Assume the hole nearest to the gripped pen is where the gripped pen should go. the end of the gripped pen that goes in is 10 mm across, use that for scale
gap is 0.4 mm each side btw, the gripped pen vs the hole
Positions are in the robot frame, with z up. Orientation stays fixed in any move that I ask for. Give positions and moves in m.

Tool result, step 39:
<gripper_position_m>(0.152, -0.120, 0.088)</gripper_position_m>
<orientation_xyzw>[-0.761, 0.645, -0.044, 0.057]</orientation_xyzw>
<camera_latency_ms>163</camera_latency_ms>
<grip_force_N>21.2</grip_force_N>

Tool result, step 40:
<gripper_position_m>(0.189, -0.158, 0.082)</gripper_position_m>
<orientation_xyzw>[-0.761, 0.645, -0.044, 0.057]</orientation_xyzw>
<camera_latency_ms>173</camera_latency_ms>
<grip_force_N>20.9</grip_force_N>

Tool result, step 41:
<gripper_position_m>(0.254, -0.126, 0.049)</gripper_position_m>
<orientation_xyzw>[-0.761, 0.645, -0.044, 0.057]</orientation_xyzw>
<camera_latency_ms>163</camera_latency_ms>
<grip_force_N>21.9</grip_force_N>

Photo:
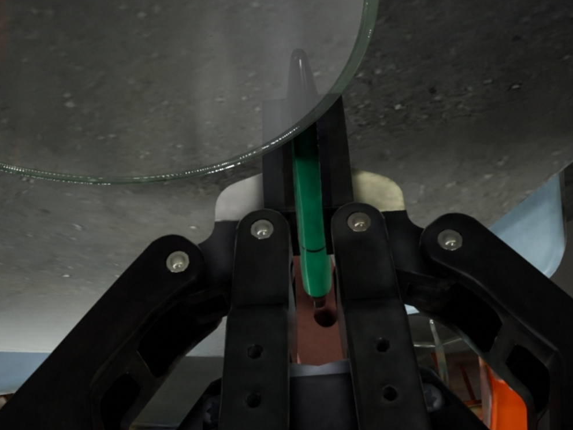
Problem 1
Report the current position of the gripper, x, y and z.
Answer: (0.254, -0.126, 0.049)
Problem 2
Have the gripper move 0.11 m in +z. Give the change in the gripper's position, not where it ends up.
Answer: (0.000, 0.000, 0.110)
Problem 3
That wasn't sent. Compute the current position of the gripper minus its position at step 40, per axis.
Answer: (0.065, 0.032, -0.033)
